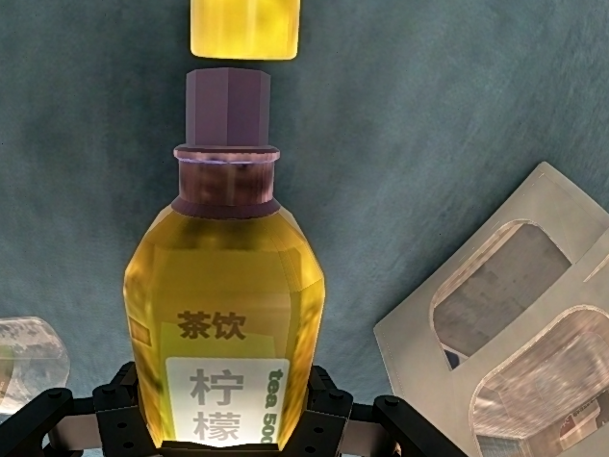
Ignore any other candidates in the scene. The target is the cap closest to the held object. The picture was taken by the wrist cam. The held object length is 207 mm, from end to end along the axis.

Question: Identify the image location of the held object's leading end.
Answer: [228, 73]
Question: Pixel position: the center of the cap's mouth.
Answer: [243, 54]
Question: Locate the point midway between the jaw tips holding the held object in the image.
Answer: [223, 375]
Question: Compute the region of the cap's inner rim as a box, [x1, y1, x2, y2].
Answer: [198, 51, 289, 59]
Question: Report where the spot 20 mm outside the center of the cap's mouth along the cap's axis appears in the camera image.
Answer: [241, 117]
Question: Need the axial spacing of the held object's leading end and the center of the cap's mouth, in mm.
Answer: 5.8
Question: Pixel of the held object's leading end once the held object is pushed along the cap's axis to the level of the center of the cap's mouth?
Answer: [228, 54]
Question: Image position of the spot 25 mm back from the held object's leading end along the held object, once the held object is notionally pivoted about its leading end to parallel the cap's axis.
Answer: [227, 148]
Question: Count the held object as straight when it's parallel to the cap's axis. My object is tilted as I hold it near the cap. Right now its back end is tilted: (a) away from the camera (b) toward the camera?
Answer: b
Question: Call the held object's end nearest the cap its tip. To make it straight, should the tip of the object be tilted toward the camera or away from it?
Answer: The tip should be tilted 15° toward the camera.
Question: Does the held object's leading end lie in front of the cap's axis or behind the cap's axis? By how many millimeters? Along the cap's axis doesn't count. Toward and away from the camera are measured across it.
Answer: Unclear from this view: probably between 9.0 mm in front and 6.0 mm behind. I'd look again from closer, or from another side.
